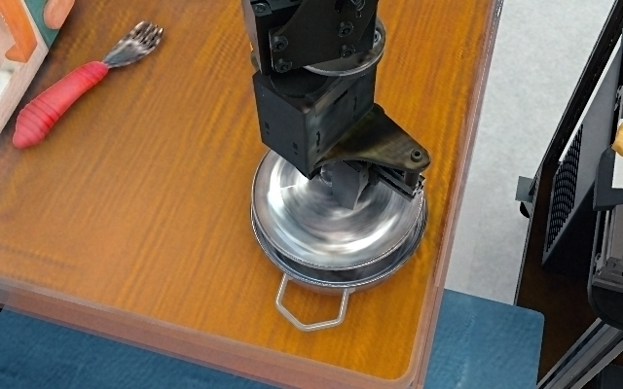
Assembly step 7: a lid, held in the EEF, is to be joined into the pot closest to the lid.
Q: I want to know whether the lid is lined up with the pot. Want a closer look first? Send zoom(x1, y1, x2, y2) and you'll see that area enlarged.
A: zoom(150, 39, 500, 389)
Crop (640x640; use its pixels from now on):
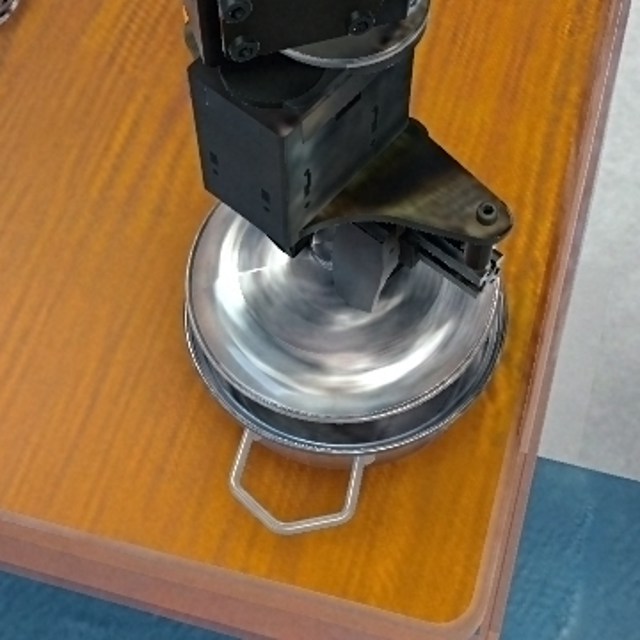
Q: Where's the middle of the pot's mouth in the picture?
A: (344, 305)
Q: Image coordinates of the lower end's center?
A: (344, 279)
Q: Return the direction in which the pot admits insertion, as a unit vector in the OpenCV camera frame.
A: [0.04, 0.51, 0.86]
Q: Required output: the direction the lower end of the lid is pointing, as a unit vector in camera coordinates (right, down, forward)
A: [0.09, 0.47, 0.88]
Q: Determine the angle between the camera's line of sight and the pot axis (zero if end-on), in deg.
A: 30
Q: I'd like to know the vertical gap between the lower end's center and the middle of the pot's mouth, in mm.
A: 9
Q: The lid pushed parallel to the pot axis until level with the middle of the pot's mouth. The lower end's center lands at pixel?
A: (344, 293)
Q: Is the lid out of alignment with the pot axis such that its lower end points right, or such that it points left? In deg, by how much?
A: 3° right
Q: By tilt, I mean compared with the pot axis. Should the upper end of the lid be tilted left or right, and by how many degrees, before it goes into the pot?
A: Right, 3 degrees
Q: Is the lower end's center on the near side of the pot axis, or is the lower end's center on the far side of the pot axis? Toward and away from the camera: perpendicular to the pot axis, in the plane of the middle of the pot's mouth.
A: Far side
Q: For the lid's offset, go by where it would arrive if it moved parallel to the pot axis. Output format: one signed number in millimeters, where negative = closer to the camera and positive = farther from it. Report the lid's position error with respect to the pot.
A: 4
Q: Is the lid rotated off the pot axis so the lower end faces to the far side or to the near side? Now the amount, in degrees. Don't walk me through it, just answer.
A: 3° to the far side
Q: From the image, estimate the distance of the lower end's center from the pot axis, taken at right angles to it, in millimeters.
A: 4
